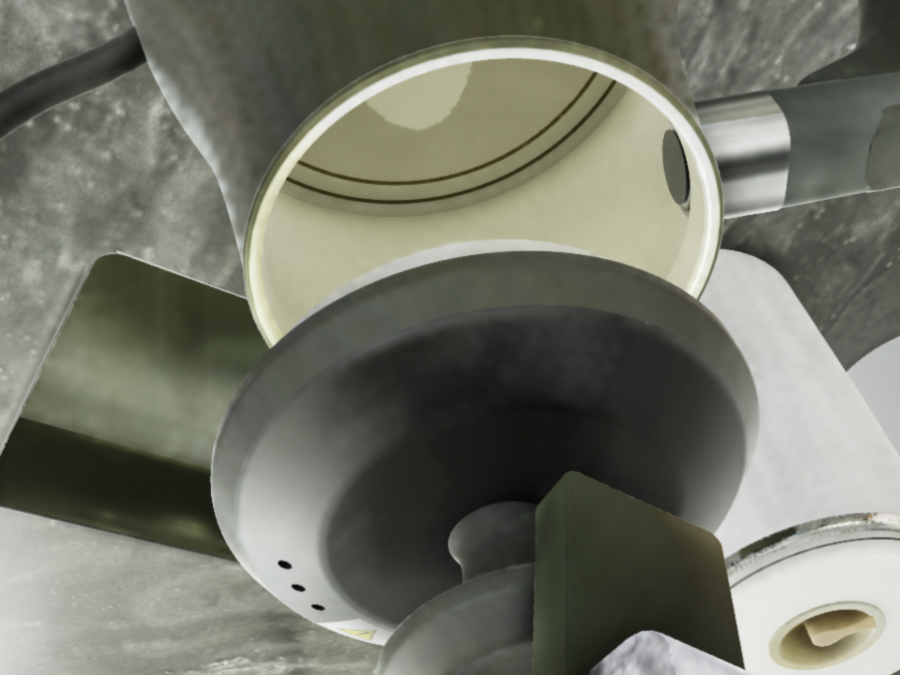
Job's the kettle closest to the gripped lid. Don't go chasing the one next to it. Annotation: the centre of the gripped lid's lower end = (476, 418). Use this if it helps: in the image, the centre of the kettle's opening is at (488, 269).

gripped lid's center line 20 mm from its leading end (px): (499, 521)
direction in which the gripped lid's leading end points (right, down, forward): [-0.12, -0.63, 0.77]
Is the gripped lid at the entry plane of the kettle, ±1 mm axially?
no
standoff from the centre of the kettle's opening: 24.2 mm
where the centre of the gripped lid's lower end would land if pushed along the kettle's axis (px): (453, 318)
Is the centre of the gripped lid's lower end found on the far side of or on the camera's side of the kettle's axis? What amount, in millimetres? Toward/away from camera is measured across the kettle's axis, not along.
8.7 mm to the far side
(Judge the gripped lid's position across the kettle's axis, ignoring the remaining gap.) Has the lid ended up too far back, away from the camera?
Yes
